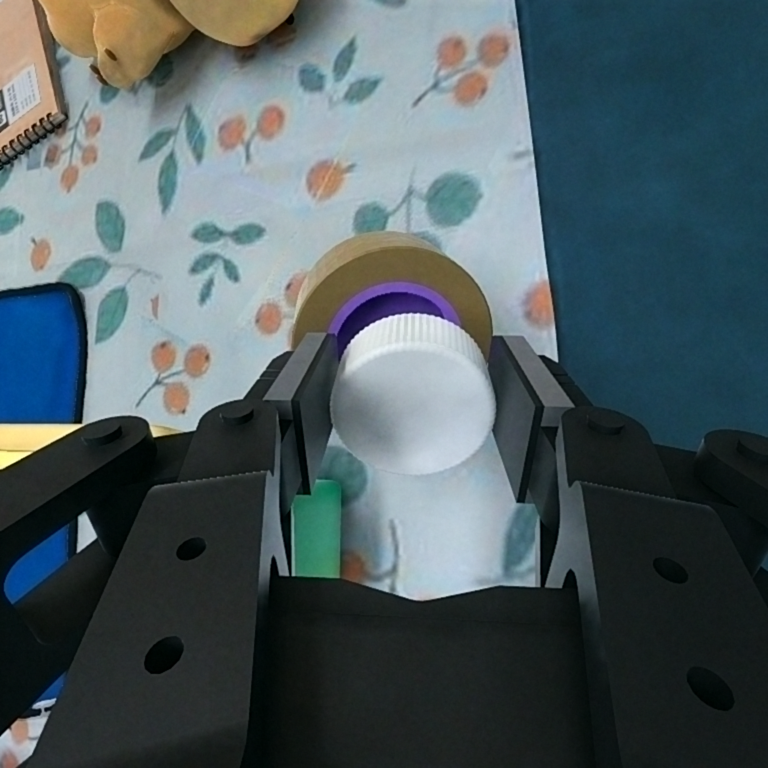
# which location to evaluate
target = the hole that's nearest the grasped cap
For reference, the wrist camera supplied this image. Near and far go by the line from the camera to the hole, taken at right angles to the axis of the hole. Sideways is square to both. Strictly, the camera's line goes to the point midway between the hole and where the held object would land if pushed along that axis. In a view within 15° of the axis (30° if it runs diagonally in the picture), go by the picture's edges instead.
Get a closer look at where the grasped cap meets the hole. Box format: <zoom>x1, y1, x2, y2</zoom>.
<zoom>240, 250, 530, 540</zoom>
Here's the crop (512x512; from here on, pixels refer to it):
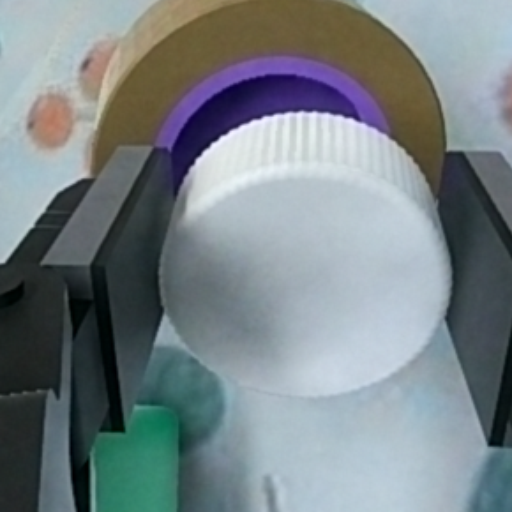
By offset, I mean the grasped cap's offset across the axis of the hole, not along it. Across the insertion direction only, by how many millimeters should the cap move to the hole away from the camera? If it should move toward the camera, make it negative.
+3.5 mm
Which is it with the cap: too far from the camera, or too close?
Too close to the camera, 3.5 mm.
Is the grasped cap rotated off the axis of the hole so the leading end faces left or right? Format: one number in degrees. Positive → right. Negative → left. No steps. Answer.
12
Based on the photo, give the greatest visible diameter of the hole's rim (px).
216 px
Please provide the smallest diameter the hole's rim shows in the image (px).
192 px
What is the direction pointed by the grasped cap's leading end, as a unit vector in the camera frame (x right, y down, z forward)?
[0.06, -0.54, 0.84]
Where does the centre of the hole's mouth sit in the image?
x=274, y=179
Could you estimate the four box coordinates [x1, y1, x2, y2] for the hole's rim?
[166, 74, 378, 270]
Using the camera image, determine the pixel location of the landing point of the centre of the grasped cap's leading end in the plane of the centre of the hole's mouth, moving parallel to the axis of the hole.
x=273, y=161
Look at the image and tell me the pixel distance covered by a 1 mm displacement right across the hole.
5.2
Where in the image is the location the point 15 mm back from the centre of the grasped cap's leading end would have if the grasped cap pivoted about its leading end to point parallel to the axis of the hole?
x=325, y=285
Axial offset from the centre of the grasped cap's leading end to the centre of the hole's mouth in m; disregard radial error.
0.0279 m
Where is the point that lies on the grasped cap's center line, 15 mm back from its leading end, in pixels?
x=303, y=291
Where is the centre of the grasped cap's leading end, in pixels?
x=303, y=232
